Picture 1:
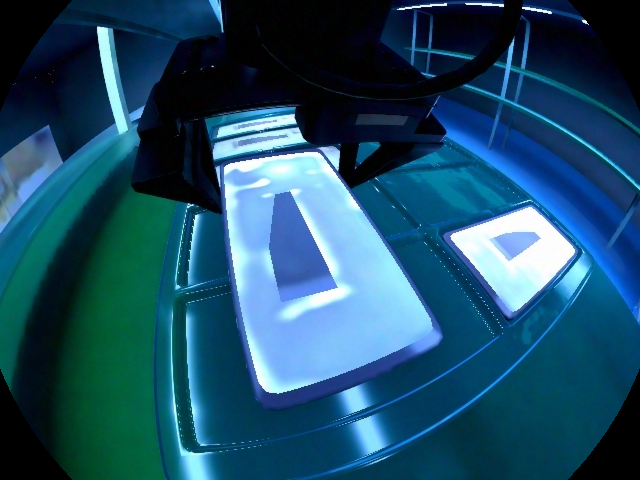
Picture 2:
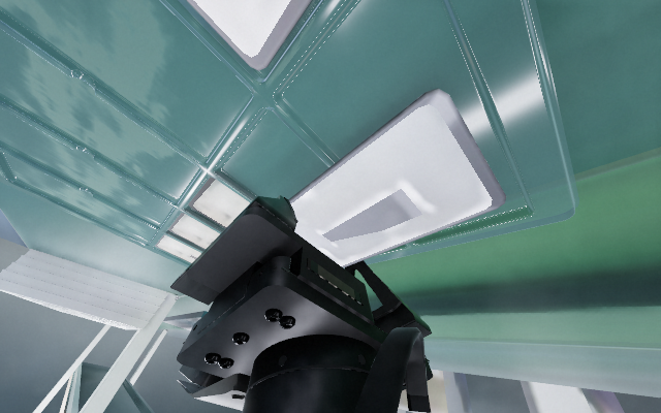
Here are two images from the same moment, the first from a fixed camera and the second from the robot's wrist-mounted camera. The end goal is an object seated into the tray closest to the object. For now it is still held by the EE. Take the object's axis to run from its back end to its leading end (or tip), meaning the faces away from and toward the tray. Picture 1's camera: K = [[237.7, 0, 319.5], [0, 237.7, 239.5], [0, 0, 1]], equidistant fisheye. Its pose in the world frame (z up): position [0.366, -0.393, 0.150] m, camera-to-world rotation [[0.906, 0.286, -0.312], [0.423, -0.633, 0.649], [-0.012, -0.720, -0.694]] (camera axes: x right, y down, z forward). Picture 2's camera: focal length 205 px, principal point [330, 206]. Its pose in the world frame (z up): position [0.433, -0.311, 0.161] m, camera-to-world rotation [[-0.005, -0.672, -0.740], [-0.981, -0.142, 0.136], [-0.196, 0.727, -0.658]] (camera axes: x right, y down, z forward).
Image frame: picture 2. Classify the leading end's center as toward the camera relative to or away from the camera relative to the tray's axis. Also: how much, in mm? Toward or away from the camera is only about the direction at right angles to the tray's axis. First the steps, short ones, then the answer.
Picture 2: leading end at [352, 217], tray at [355, 189]
Picture 1: leading end at [300, 229], tray at [310, 260]
Let g be the gap along the axis, d the offset away from picture 2's camera, and s the offset to the right in picture 2
s ≈ 1.3 mm
In picture 2 it looks 21.0 mm out along the axis: 0.68 g + 0.73 d = 21.0
In picture 1 it looks -4.8 mm across the axis (right is positive): -0.86 d - 0.52 s = -4.8
Solving: g = 25.7 mm, d = 4.8 mm
Final answer: Away, 4.8 mm
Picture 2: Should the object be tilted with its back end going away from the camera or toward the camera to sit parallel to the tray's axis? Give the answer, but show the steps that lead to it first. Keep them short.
If it were straight, the object would be seen about 50° from end-on
It's seen about 44° from end-on
Its back end leans 50 - 44 = 6° toward the camera, so its leading end points away from the camera
Final answer: Away
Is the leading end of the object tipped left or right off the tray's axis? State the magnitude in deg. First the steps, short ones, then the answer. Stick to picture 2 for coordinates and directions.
Leading end at [352, 217]
10 mm back along its center line: [351, 226]
If it were straight, that would be at [350, 227]
The difference has a component of 0.4 px right
At about 1.39 px/mm, that's 0.4 / 1.39 = 0.3 mm
Its back end leans asin(0.3 / 10) = 2° that way, so its leading end points left
Final answer: Left, 2°
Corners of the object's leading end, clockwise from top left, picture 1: [220, 165], [319, 151], [443, 342], [262, 415]
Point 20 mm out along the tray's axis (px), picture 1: [309, 237]
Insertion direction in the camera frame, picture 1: [0.01, 0.72, 0.69]
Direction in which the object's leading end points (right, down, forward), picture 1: [-0.08, 0.66, 0.75]
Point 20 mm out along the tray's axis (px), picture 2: [352, 207]
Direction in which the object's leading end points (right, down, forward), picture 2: [0.16, -0.65, 0.74]
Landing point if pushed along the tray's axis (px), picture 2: [356, 194]
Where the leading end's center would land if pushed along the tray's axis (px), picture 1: [303, 259]
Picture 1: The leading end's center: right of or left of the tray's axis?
Left
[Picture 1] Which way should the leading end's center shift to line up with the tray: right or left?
Right
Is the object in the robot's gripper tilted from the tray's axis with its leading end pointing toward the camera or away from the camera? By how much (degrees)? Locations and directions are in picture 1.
Away, 5°
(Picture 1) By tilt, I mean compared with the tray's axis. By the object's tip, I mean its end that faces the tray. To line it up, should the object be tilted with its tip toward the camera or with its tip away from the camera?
Tilt it 5° with its tip toward the camera.
